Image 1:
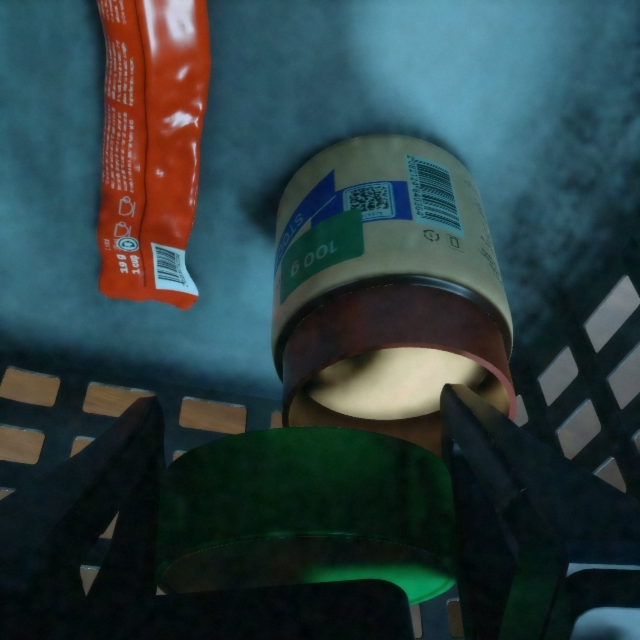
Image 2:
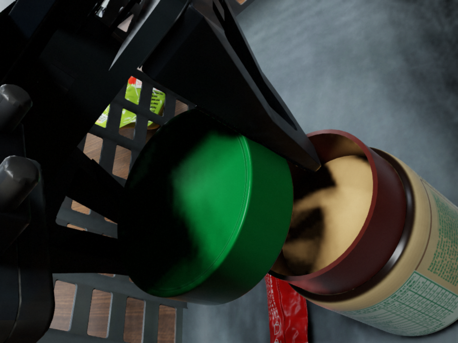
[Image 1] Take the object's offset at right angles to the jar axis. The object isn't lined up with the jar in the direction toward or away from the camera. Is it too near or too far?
Too near
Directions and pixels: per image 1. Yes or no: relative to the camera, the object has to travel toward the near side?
No
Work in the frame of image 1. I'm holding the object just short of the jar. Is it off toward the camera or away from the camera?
It's off toward the camera.
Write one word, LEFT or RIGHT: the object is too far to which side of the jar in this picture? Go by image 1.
LEFT
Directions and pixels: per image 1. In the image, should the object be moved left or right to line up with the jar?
Right
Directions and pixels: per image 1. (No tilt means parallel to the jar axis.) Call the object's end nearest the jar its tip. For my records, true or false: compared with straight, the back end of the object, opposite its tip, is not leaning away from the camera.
False
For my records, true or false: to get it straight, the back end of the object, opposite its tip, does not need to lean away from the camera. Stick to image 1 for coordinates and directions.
True
